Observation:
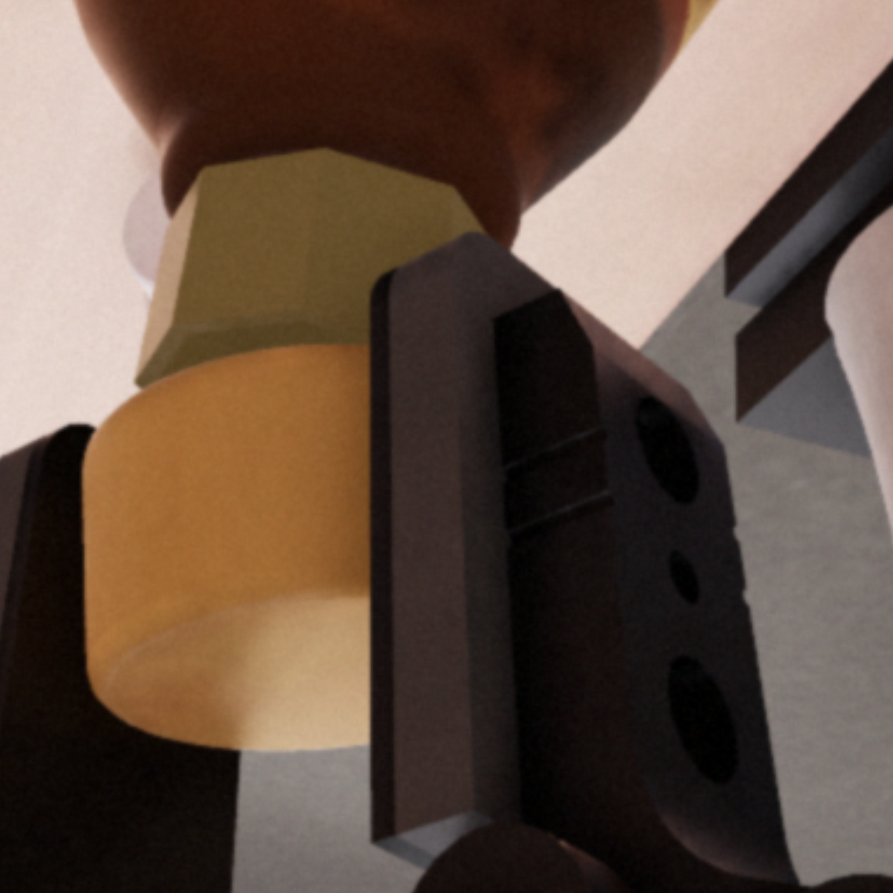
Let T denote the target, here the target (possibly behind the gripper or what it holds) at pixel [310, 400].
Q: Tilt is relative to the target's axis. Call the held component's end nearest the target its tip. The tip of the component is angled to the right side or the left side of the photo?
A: It is angled to the left side.
